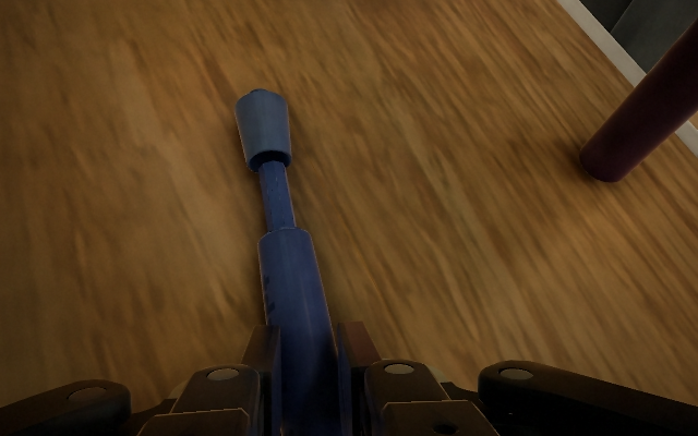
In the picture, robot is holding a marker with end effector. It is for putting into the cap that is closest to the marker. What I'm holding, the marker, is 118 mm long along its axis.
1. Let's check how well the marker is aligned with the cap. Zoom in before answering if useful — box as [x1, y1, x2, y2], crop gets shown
[200, 110, 350, 260]
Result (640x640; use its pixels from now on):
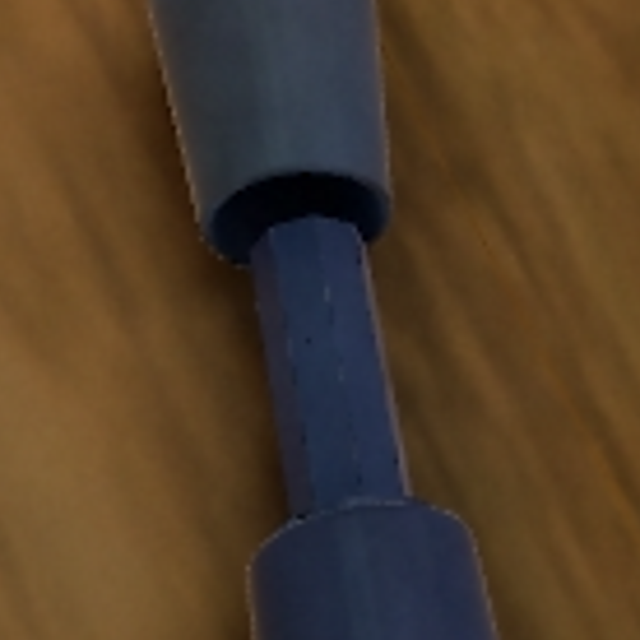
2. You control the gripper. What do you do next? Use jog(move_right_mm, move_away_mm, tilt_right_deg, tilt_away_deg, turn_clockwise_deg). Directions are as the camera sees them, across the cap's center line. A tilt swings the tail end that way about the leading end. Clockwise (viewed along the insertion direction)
jog(-0.4, -1.6, -1, 1, 0)
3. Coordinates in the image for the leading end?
x=307, y=249
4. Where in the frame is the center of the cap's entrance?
x=297, y=223
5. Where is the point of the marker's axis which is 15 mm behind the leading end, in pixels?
x=336, y=415
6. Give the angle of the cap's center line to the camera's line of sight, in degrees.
56
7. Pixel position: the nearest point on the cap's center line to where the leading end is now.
x=300, y=238
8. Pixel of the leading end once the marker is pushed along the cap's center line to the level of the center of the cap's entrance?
x=305, y=233
